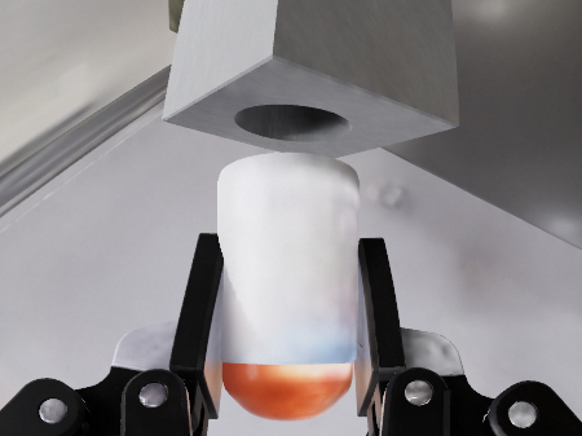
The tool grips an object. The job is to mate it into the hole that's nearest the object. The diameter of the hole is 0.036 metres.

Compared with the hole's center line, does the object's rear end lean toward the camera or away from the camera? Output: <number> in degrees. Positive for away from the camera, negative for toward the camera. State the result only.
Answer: -10

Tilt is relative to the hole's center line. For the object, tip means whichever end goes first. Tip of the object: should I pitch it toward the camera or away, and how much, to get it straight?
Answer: Toward, 10°

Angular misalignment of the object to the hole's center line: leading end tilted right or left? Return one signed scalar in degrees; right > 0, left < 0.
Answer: -4

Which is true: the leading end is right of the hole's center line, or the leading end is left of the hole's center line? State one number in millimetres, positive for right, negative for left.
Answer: 0

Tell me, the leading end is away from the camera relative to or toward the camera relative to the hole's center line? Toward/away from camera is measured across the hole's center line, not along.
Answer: Toward

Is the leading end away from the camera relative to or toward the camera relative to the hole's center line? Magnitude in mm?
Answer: Toward, 22 mm

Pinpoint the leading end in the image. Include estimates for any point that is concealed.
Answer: (288, 179)

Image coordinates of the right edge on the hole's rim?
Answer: (351, 129)

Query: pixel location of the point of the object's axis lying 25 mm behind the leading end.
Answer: (288, 278)

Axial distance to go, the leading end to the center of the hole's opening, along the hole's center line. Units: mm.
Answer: 21 mm

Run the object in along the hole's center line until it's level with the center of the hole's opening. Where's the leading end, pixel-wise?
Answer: (295, 100)

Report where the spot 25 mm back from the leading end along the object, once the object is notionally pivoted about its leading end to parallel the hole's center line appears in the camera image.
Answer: (279, 279)

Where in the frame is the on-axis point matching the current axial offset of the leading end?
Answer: (286, 193)
